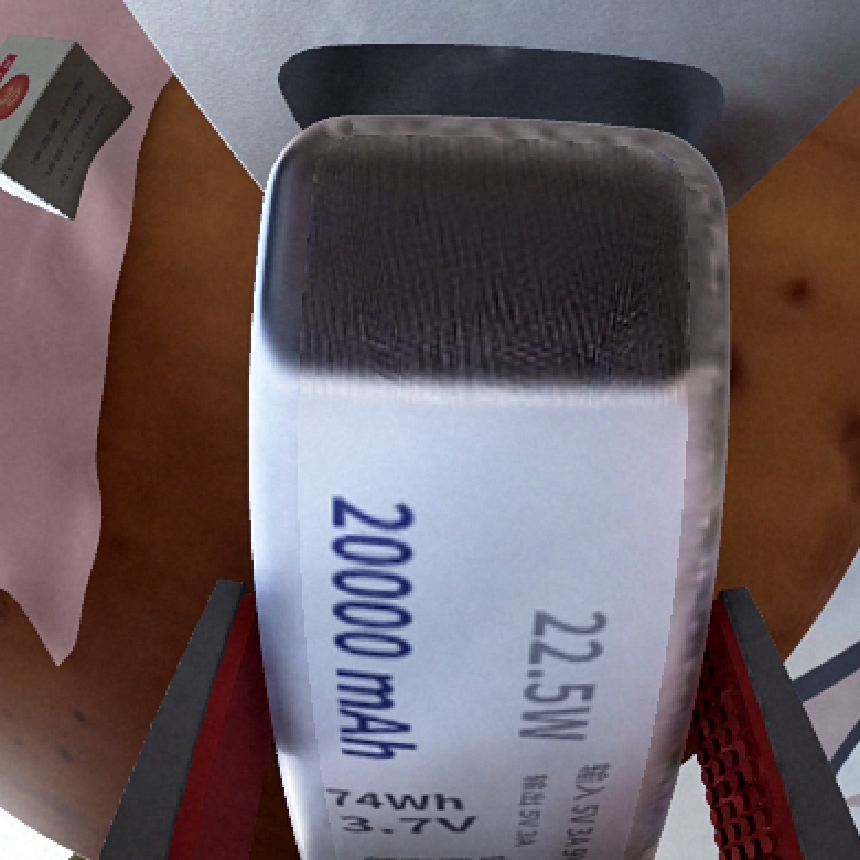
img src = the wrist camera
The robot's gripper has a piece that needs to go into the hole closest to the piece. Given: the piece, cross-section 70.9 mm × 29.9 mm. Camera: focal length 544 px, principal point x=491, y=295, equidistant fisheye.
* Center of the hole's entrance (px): x=502, y=107
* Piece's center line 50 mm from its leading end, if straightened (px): x=491, y=461
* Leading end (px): x=499, y=139
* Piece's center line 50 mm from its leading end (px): x=490, y=456
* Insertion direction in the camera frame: [0.02, -0.97, 0.25]
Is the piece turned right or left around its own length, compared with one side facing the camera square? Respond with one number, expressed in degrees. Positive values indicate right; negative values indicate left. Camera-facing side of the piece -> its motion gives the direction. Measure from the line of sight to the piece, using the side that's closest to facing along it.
3
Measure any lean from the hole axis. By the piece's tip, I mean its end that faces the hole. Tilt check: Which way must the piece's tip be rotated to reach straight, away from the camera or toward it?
The tip must be rotated 8° away from the camera.
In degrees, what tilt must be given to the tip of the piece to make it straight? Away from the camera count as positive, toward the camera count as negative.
+8°
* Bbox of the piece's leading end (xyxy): [319, 106, 677, 169]
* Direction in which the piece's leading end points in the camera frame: [0.03, -0.99, 0.12]
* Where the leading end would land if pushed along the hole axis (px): x=499, y=115
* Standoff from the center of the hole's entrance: 5 mm
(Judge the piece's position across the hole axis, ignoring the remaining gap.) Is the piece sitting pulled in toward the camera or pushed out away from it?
Pushed out away from the camera, 3 mm.
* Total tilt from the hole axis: 8 degrees
